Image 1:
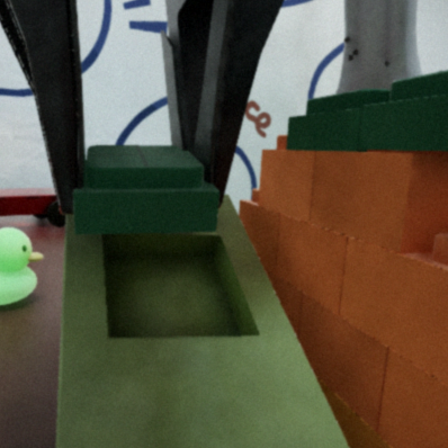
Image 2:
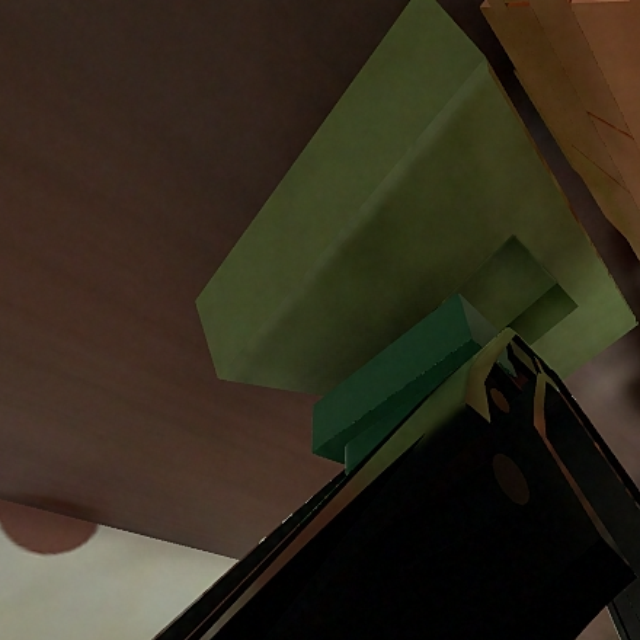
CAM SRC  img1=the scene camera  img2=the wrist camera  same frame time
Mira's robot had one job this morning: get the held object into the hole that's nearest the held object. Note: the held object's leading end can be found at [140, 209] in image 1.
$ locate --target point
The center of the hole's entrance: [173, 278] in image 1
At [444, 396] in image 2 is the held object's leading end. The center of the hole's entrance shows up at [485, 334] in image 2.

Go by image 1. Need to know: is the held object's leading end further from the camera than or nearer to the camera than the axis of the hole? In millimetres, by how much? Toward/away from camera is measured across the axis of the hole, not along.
9.5 mm further
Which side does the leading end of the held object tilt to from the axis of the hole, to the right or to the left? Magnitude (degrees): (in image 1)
10° right
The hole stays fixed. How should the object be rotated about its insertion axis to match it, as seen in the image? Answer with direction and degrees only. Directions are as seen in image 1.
counterclockwise 2 degrees
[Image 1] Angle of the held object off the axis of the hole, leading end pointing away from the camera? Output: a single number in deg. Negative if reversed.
-16
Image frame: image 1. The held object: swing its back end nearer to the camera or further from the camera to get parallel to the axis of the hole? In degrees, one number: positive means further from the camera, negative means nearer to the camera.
-16
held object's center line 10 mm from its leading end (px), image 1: [140, 171]
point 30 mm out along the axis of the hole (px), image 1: [201, 178]
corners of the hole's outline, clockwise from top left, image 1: [101, 231], [220, 235], [260, 335], [108, 338]
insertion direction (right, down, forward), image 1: [-0.16, 0.78, 0.60]
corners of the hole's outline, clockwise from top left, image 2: [371, 369], [513, 233], [578, 306], [469, 395]
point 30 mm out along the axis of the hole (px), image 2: [561, 458]
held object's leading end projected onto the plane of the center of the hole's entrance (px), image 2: [418, 346]
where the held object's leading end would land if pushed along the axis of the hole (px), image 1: [134, 243]
